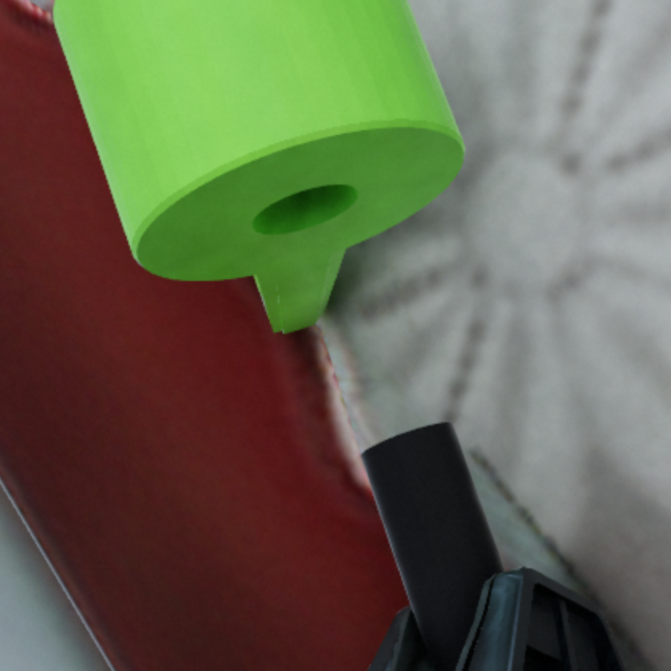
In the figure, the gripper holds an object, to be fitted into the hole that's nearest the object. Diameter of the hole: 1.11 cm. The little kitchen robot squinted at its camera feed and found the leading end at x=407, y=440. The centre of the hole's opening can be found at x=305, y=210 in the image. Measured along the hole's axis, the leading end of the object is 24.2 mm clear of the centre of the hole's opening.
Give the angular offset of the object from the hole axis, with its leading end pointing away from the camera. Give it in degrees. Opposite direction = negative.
1
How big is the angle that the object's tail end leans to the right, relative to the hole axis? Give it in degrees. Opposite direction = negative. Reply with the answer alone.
-1
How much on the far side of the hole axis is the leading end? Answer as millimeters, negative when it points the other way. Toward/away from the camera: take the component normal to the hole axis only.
8.9
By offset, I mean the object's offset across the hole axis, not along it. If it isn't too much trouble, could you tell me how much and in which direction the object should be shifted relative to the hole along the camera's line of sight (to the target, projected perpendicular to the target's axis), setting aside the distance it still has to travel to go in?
8.9 mm toward the camera
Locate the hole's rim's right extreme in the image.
x=358, y=192
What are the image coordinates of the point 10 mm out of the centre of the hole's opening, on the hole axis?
x=338, y=301
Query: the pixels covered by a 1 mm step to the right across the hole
10.0
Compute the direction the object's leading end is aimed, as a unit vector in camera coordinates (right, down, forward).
[-0.34, -0.92, 0.18]
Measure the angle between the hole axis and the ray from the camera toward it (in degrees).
71
